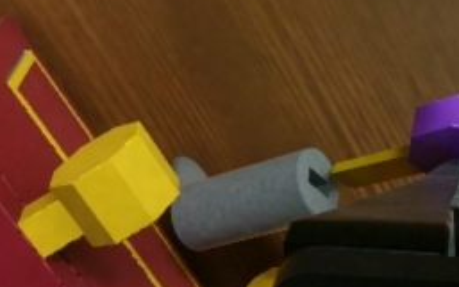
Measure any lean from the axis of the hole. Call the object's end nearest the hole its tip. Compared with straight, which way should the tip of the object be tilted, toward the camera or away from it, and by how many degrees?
Toward the camera, 14°

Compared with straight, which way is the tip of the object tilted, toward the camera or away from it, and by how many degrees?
Away from the camera, 14°

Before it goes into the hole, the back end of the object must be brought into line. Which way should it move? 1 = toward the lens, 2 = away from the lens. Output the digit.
2

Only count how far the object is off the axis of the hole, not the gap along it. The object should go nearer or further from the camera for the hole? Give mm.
Nearer, 5 mm.
